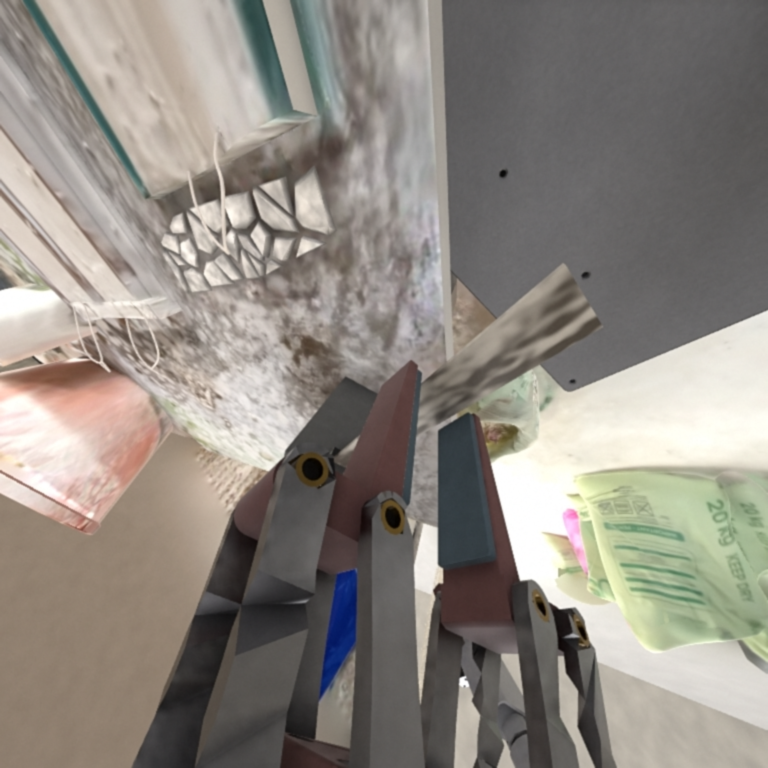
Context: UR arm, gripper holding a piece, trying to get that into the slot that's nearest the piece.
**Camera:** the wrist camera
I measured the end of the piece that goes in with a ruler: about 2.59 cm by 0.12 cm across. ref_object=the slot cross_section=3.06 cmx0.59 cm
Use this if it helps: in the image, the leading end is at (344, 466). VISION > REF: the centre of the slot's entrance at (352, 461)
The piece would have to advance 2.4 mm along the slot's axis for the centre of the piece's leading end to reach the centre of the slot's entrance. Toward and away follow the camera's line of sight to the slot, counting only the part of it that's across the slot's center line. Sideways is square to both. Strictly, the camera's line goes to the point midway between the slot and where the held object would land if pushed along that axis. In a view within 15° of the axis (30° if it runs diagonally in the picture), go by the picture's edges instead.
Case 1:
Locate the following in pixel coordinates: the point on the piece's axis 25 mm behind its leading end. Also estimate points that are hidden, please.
(368, 449)
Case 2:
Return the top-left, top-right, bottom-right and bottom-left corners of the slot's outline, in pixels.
(334, 446), (375, 469), (371, 477), (329, 453)
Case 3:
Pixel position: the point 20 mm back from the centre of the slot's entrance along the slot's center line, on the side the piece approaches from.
(360, 447)
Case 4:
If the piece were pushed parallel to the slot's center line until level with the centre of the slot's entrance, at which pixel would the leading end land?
(343, 468)
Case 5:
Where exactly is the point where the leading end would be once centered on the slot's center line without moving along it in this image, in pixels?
(353, 459)
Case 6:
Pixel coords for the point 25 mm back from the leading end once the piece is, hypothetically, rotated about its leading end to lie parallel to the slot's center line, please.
(354, 447)
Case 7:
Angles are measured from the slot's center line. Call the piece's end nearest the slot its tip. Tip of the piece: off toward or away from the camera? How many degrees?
Toward, 10.5°
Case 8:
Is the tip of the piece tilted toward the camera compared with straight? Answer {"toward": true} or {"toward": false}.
{"toward": true}
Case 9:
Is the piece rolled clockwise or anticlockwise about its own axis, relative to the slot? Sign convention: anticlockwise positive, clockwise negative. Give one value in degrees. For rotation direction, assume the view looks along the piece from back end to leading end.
28.4
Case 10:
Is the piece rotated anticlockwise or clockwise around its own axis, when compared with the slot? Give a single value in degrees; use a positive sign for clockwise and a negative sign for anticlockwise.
-28.4
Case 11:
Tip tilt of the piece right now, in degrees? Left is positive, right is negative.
+17.9°
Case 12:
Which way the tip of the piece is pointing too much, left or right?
It points too much to the left.
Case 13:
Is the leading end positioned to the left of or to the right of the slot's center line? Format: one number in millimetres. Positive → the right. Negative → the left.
-3
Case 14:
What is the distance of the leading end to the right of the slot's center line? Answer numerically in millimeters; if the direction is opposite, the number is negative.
-3
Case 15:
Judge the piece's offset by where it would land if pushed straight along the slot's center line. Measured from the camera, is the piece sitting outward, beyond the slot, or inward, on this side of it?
Inward
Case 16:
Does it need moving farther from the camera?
Yes.
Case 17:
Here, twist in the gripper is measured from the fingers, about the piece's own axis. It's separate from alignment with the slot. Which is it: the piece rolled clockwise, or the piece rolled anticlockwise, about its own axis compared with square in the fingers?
anticlockwise
